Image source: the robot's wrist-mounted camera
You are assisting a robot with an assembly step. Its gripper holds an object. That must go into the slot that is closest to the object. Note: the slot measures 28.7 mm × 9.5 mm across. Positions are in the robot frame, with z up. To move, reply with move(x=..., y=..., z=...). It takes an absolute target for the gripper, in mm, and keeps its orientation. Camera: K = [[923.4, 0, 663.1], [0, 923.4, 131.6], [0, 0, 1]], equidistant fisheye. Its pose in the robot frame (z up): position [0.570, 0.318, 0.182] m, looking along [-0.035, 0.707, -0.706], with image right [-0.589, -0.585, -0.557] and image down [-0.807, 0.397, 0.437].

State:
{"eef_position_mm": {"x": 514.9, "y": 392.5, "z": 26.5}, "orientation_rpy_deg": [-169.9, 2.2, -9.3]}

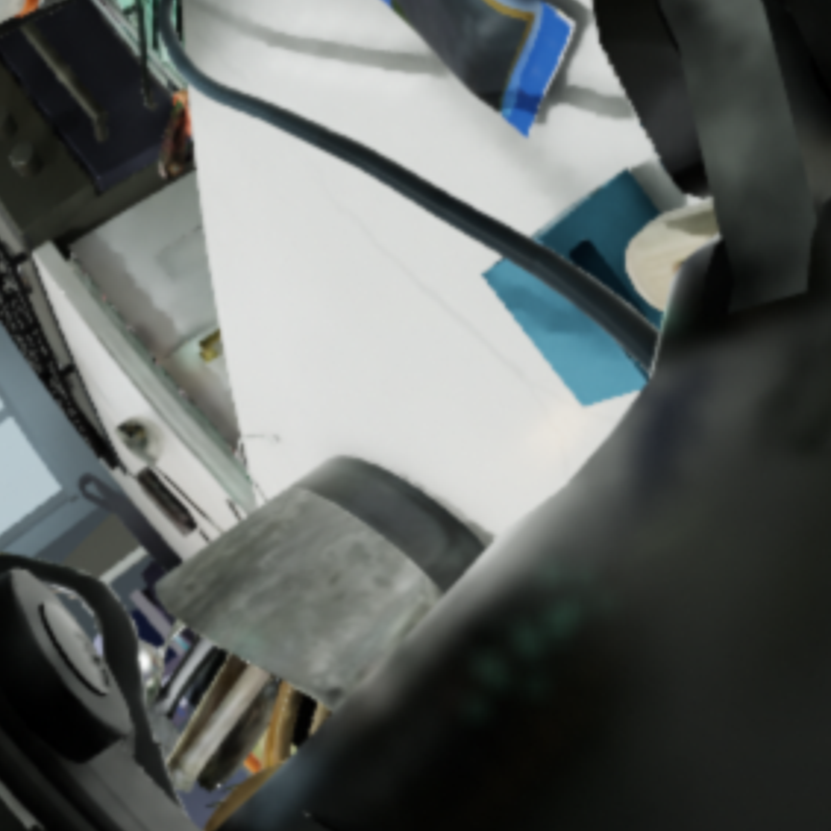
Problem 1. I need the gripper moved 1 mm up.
move(x=514.9, y=392.5, z=27.5)
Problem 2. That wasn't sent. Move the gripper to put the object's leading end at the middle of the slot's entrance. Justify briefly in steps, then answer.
Now at {"x": 514.9, "y": 392.5, "z": 26.5}
Move by {"x": 0.7, "y": 14.8, "z": -0.6}
x: 514.9 + 0.7 = 515.6
y: 392.5 + 14.8 = 407.3
z: 26.5 - 0.6 = 25.9
Answer: move(x=515.6, y=407.3, z=25.9)
